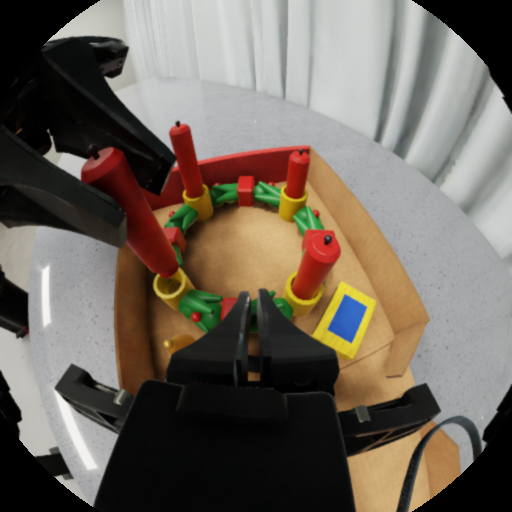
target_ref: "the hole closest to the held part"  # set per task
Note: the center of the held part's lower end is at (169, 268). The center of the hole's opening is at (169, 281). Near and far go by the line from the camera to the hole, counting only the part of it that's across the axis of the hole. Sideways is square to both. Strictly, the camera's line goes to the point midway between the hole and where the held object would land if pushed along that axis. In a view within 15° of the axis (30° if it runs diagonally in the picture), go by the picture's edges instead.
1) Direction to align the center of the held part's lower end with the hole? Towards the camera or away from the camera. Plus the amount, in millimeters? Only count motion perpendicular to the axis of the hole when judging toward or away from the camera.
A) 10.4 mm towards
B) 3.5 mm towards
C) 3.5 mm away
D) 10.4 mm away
D
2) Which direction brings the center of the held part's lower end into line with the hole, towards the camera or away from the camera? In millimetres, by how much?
10.4 mm away
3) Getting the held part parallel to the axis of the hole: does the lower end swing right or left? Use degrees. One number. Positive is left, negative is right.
1
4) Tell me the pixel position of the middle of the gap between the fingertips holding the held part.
(147, 202)
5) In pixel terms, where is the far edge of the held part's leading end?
(163, 262)
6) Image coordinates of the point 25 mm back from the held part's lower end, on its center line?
(149, 242)
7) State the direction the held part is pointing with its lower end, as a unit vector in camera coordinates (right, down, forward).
[0.01, 0.51, 0.86]
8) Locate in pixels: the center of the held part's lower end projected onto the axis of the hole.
(153, 262)
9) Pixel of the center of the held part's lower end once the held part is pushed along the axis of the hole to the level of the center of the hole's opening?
(183, 287)
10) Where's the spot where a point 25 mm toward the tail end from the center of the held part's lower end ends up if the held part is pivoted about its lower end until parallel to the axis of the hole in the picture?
(149, 241)
